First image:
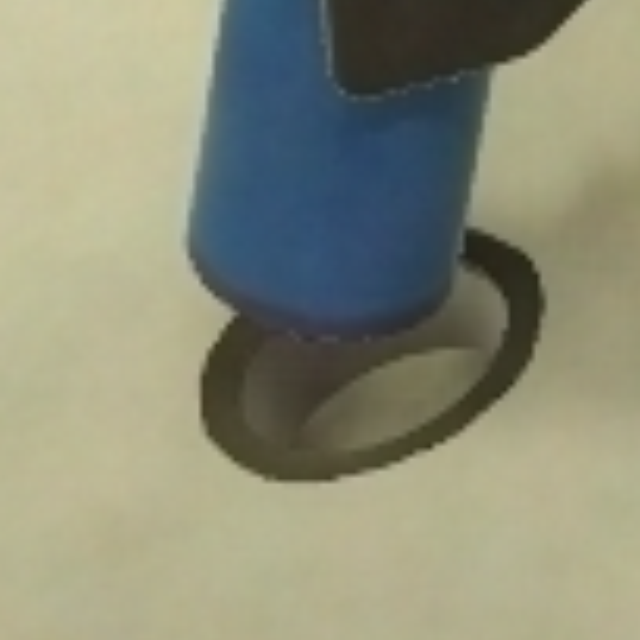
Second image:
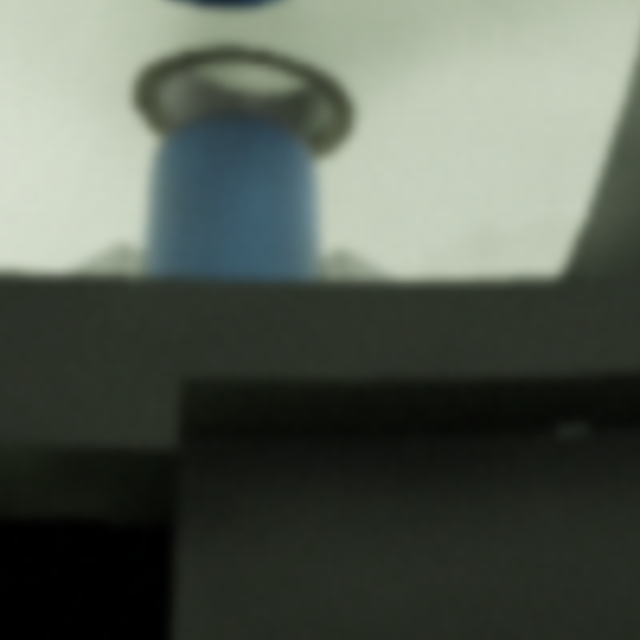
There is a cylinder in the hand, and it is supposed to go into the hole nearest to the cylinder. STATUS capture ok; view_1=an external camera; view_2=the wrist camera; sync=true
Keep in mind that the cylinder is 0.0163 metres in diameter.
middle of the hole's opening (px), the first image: (371, 352)
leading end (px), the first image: (320, 259)
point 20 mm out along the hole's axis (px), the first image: (258, 102)
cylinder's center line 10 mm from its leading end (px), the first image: (342, 126)
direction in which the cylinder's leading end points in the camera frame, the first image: [-0.15, 0.78, 0.61]
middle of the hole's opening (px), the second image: (245, 110)
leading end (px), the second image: (233, 177)
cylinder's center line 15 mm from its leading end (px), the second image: (232, 265)
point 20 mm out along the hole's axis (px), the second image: (219, 285)
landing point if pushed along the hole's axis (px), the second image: (243, 112)
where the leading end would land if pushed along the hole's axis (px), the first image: (362, 353)

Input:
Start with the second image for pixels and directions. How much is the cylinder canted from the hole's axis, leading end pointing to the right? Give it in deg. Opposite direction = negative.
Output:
-4

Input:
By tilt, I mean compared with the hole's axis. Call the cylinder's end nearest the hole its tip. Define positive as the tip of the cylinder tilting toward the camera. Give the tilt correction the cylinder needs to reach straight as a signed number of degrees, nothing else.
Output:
27

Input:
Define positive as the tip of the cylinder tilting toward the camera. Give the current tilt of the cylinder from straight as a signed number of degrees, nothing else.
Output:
-27
